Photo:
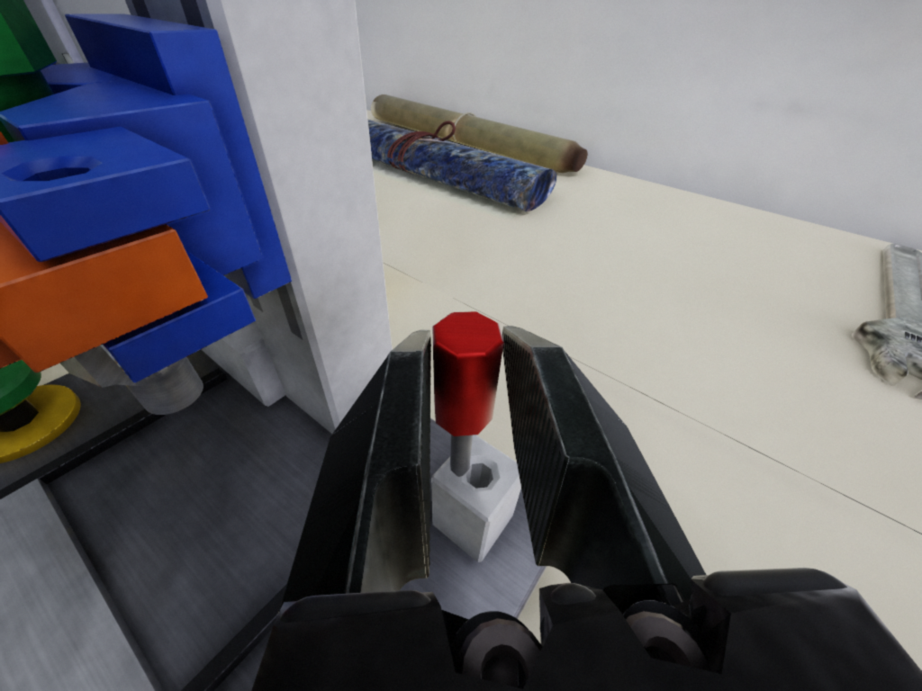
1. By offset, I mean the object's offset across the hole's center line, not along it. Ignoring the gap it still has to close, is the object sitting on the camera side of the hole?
Yes

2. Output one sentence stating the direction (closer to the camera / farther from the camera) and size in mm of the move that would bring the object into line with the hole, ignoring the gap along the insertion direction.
Move it 3 mm farther from the camera.

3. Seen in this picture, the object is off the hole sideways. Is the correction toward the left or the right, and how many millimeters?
Toward the right, 7 mm
